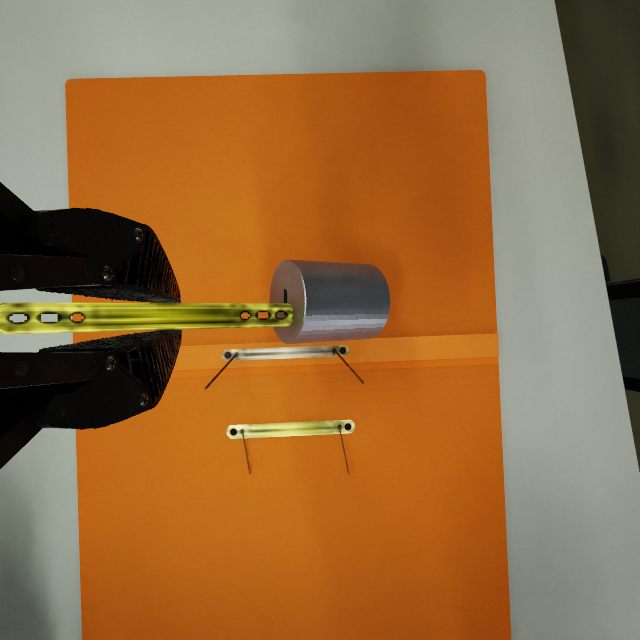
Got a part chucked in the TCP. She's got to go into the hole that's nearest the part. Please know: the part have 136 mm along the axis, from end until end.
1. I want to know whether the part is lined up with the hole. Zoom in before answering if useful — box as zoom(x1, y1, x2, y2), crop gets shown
zoom(200, 250, 320, 370)
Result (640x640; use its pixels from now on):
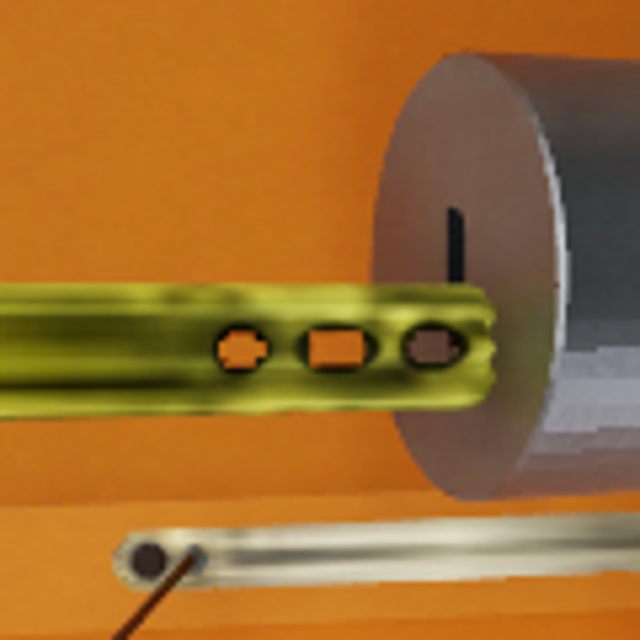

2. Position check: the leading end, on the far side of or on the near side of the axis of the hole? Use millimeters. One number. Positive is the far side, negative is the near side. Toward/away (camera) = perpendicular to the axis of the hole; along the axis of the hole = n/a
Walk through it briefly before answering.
Leading end at (492, 346), hole at (456, 277)
Gap along the axis ≈ 0.6 mm
Pushed straight in, it lands at (497, 346)
Its miss has a component of 39.9 px to the near side
Scale that way ≈ 3.85 px/mm
Offset = 39.9 / 3.85 = 10.4 mm
=> -10.4

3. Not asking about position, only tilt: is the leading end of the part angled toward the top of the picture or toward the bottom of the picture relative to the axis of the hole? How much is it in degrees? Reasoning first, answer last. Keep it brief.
Leading end at (492, 346)
50 mm back along its center line: (30, 352)
If it were straight, that would be at (33, 357)
The difference has a component of 4.8 px toward the top of the picture
At about 10.16 px/mm, that's 4.8 / 10.16 = 0.5 mm
Its back end leans asin(0.5 / 50) = 1° that way, so its leading end points toward the bottom of the picture
=> 1 deg down

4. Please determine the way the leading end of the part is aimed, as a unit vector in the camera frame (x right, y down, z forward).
[0.88, -0.02, 0.48]
